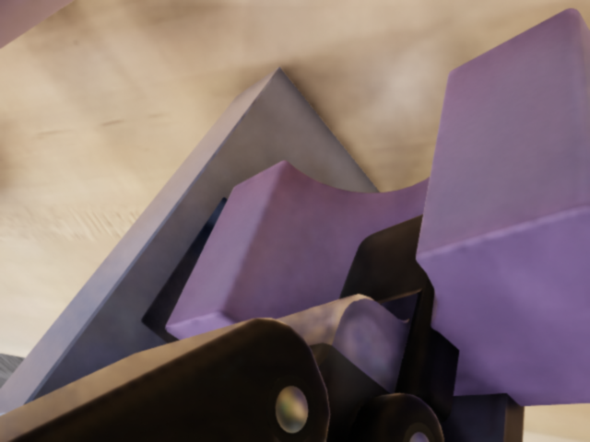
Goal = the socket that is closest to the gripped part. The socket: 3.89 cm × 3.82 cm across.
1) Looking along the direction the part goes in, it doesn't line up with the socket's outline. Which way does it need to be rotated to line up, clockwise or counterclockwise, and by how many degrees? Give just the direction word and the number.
clockwise 6

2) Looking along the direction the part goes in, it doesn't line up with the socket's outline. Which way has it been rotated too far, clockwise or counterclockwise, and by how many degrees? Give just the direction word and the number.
counterclockwise 6

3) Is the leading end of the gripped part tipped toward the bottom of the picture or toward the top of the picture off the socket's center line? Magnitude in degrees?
1 degree down

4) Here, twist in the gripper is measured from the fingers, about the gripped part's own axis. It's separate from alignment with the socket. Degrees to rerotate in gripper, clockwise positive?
+6°

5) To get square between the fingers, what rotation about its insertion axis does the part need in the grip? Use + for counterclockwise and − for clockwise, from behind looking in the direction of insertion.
-6°

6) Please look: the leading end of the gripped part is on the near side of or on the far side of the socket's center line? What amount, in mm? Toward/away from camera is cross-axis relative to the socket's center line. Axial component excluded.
2.1 mm to the near side

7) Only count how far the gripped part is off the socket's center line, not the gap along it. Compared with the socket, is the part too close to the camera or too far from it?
Too close

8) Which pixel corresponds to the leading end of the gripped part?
(261,298)

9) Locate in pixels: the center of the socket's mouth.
(242,304)

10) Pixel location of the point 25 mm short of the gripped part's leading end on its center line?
(345,275)

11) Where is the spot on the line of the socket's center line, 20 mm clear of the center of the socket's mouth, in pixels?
(300,288)

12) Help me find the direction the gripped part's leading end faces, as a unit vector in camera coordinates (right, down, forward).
[-0.69, 0.28, 0.67]

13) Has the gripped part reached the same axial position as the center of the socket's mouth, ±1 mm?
No

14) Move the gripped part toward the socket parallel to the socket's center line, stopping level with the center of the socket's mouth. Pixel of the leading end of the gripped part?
(235,305)

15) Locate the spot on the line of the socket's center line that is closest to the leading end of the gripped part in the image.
(268,297)

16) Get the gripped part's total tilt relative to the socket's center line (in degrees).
1
